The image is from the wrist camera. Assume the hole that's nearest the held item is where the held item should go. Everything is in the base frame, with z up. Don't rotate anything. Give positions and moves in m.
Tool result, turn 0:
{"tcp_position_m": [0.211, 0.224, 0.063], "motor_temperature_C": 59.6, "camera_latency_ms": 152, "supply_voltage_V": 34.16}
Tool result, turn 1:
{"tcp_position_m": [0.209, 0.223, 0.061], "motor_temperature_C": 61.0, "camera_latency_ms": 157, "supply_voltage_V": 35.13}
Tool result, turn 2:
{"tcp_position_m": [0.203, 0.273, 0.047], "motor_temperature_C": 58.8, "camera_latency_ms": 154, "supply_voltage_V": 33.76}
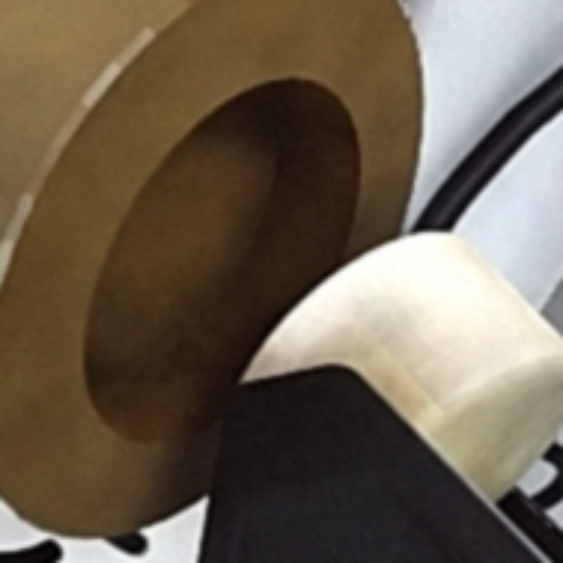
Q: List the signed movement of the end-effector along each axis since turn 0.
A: [-0.008, 0.049, -0.016]

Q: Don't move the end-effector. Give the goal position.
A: [0.203, 0.273, 0.047]

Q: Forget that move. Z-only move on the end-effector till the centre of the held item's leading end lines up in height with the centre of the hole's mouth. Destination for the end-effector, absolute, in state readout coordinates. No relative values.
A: [0.203, 0.273, 0.042]
